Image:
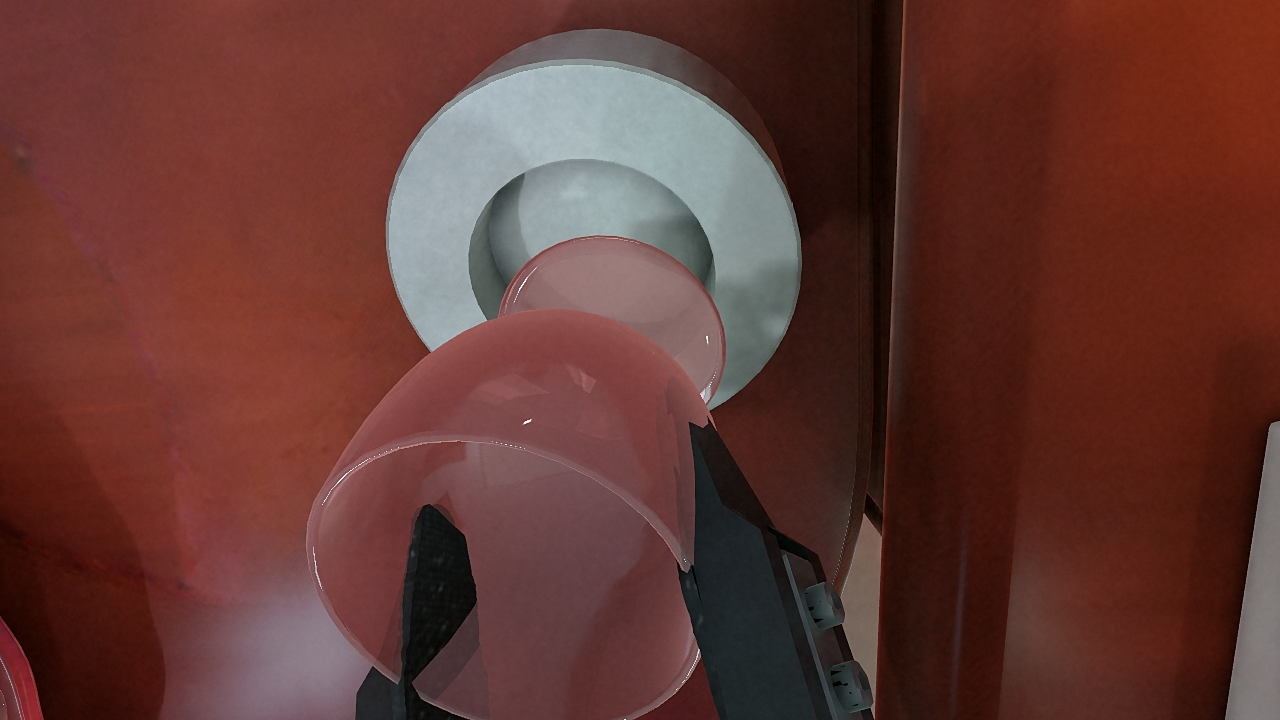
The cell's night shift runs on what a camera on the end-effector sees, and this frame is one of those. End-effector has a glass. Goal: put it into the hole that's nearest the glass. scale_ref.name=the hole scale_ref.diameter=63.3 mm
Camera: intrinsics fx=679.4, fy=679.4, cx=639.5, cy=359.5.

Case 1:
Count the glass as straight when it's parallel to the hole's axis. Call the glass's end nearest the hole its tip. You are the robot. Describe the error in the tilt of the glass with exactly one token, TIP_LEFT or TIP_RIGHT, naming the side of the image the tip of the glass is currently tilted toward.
TIP_RIGHT

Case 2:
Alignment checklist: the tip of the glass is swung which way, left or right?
right

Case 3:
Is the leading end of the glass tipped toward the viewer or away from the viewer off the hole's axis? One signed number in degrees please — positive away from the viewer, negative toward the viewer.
6

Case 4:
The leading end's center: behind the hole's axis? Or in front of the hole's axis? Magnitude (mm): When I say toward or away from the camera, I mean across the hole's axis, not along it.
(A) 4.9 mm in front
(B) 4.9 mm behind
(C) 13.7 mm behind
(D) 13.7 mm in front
C
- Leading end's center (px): [611, 343]
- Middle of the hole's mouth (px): [591, 280]
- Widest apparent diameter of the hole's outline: 250 px
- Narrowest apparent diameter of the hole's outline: 217 px
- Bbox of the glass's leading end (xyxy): [501, 234, 724, 437]
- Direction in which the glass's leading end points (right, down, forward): [0.15, -0.46, 0.87]
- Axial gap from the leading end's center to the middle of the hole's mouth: 5.8 mm
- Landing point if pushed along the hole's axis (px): [613, 331]
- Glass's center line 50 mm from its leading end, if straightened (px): [585, 481]
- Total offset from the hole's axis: 16.1 mm
